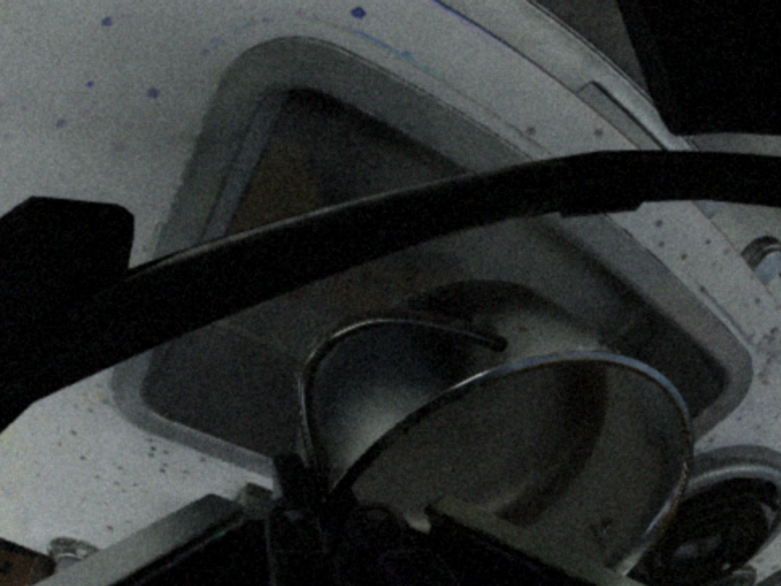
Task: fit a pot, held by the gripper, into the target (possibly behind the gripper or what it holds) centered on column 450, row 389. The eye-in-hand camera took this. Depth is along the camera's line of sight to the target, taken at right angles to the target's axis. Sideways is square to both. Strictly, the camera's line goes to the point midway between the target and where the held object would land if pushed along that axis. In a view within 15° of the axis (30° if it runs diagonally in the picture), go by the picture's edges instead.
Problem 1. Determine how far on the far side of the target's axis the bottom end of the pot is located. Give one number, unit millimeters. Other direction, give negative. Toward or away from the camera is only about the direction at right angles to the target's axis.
-8.0
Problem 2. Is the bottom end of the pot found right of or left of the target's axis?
Left
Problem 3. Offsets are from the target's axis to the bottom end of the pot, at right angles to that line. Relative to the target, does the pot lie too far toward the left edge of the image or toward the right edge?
It lies too far toward the left edge.
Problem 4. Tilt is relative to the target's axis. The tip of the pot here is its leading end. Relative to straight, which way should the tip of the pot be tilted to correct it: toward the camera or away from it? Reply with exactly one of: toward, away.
toward
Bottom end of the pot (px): x=450, y=420
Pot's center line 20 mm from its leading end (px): x=469, y=455
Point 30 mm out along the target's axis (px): x=458, y=445
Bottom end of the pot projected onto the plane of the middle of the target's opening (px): x=443, y=375
